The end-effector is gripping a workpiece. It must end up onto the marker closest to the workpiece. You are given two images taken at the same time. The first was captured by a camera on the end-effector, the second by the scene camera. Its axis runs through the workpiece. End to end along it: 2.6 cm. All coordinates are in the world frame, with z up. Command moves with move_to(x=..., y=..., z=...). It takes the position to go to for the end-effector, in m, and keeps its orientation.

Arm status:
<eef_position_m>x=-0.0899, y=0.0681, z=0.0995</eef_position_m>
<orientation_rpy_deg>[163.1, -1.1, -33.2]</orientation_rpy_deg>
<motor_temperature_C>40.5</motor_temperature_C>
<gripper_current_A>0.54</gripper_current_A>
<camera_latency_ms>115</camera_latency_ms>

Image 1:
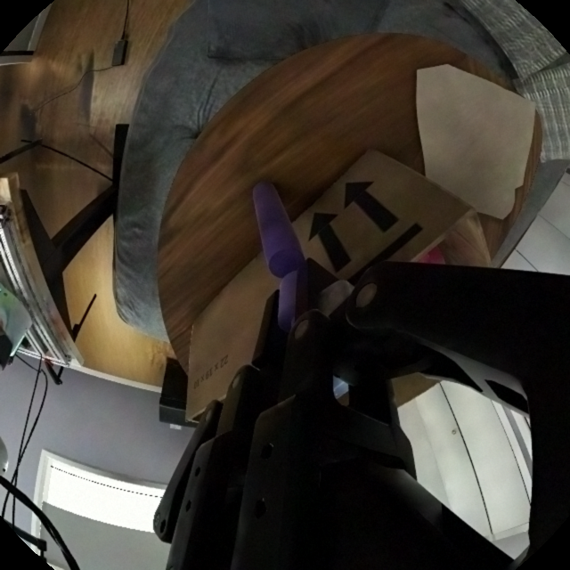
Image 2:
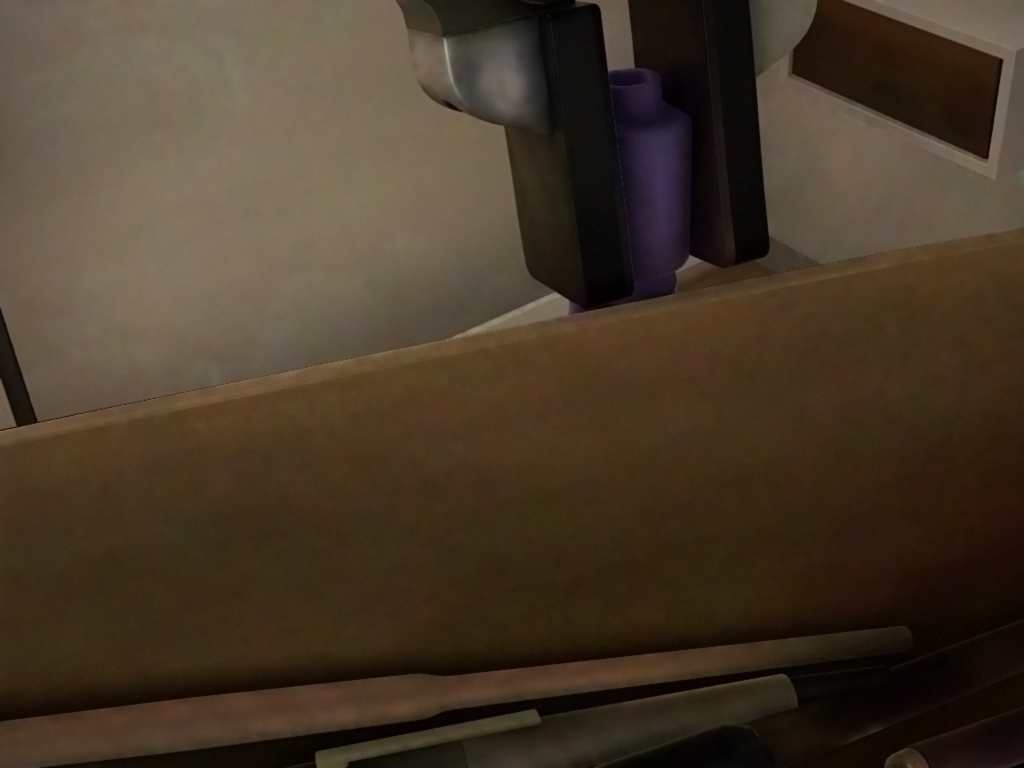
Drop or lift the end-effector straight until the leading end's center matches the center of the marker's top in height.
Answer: move_to(x=-0.0899, y=0.0681, z=0.0921)
